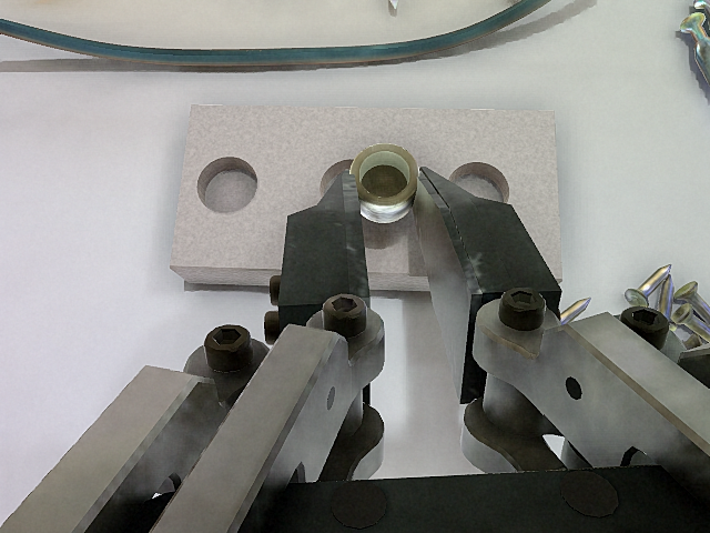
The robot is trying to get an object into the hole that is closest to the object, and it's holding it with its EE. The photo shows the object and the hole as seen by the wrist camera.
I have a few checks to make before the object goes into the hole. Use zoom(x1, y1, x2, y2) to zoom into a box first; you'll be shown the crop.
zoom(280, 100, 500, 320)
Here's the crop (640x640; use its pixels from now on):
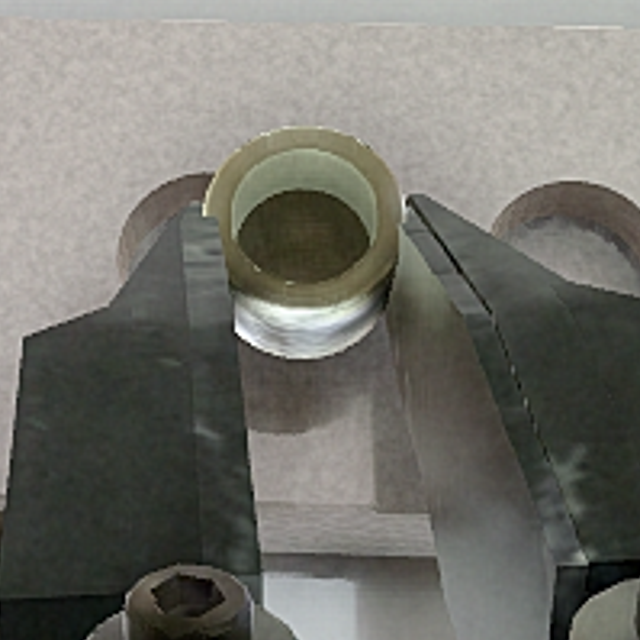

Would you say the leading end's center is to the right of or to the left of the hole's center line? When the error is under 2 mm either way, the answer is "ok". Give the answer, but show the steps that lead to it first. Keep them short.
Leading end at x=301, y=279, hole at x=206, y=255
Gap along the axis ≈ 9.5 mm
Pushed straight in, it lands at x=301, y=322
Its miss has a component of 89.7 px to the right
Scale that way ≈ 11.73 px/mm
Offset = 89.7 / 11.73 = 7.6 mm
Answer: Right

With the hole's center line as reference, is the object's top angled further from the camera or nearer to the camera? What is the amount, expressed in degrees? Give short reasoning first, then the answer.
If it were straight, the object would be seen about 22° from end-on
It's seen about 23° from end-on
Its top leans 23 - 22 = 1° further from the camera, so its leading end points nearer to the camera
Answer: Further, 1 degree

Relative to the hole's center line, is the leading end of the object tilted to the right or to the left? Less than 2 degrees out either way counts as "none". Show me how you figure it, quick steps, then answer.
Leading end at x=301, y=279
10 mm back along its center line: x=304, y=225
If it were straight, that would be at x=301, y=227
The difference has a component of 3.1 px to the right
At about 13.57 px/mm, that's 3.1 / 13.57 = 0.2 mm
Its top leans asin(0.2 / 10) = 1° that way, so its leading end points to the left
Answer: none

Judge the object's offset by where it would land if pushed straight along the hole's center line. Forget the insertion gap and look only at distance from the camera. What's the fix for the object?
Move it away from the camera.
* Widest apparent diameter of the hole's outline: 180 px
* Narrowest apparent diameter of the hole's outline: 167 px
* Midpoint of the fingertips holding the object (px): x=296, y=229
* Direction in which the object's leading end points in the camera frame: [0.03, 0.29, 0.96]
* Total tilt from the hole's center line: 2 degrees
